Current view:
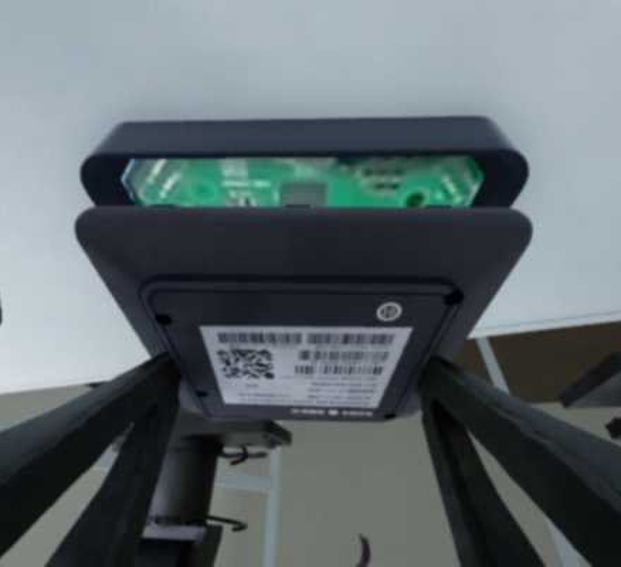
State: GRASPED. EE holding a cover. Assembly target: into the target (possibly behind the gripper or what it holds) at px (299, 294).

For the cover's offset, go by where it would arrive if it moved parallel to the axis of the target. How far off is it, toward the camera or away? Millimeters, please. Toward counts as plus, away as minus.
-5 mm
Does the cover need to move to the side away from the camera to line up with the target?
No
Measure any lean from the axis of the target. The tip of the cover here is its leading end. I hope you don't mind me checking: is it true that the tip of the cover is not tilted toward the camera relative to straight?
Yes
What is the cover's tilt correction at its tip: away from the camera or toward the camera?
The tip needs 9° toward the camera.
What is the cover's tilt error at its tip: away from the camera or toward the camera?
The tip is off by 9° away from the camera.
